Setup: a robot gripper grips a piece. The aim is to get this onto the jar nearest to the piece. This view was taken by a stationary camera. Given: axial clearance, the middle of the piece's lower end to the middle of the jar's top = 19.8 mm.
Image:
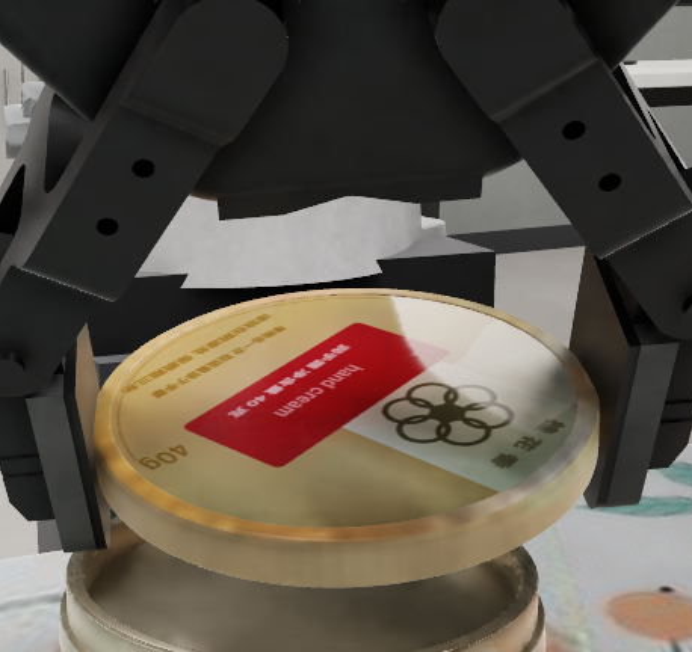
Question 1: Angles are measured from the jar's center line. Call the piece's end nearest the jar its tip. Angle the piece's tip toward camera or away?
toward
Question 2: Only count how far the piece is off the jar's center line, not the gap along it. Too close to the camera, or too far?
Too far.
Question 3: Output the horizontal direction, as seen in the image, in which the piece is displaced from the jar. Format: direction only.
right
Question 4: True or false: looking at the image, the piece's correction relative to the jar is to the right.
False
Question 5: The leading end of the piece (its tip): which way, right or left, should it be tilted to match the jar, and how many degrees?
Left, 3.1°
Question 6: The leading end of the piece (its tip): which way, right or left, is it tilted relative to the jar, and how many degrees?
Right, 3.1°
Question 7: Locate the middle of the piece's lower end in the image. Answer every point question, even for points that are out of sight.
(341, 434)
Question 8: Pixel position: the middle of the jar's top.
(299, 559)
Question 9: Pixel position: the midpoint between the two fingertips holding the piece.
(341, 490)
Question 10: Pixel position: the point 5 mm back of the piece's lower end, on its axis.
(339, 405)
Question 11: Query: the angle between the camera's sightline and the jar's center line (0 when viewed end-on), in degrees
67.3 degrees
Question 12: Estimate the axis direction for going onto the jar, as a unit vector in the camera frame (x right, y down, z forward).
[0.02, 0.98, 0.22]
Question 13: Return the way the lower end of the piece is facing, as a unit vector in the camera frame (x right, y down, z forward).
[0.09, 0.89, 0.44]
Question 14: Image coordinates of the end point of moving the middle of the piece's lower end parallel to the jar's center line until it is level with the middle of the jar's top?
(340, 556)
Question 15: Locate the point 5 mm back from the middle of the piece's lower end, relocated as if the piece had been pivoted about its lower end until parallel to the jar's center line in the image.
(341, 402)
